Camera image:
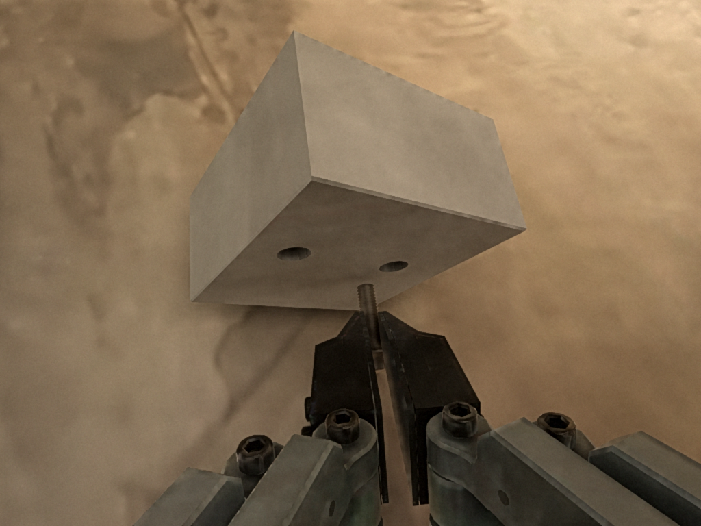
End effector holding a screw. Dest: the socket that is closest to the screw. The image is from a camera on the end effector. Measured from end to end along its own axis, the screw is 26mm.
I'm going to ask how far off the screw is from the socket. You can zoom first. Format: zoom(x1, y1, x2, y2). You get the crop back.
zoom(280, 250, 430, 400)
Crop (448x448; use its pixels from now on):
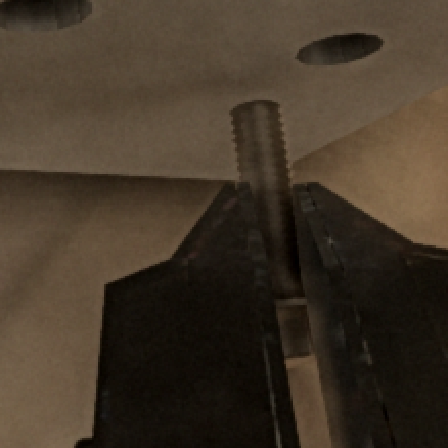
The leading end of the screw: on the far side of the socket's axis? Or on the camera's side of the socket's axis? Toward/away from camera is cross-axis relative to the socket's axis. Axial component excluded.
Far side
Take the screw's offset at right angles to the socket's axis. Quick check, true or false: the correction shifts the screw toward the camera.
True
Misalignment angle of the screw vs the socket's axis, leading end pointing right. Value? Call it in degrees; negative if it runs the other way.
+1
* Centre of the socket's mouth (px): [339, 49]
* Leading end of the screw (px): [255, 107]
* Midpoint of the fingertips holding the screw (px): [269, 201]
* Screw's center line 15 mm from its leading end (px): [275, 248]
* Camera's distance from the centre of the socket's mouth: 13.9 cm
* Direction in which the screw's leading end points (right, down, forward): [-0.13, -0.93, 0.35]
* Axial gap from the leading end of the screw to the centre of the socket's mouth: 0.36 cm
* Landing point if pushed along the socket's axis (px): [250, 74]
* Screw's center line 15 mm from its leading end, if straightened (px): [277, 247]
